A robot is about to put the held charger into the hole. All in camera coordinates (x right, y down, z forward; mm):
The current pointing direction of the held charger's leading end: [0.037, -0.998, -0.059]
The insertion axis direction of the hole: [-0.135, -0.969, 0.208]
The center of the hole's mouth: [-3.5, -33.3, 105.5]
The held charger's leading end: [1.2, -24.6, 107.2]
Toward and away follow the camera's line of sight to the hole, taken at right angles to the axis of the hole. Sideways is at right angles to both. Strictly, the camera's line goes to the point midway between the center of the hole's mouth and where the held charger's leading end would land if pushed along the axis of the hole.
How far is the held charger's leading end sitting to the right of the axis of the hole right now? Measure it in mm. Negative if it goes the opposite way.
3.4

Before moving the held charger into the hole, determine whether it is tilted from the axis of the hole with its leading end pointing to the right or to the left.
Right

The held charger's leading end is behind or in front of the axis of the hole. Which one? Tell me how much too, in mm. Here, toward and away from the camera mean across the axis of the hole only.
Behind, 3.7 mm

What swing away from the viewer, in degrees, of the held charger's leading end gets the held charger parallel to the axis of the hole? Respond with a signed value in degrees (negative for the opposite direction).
15
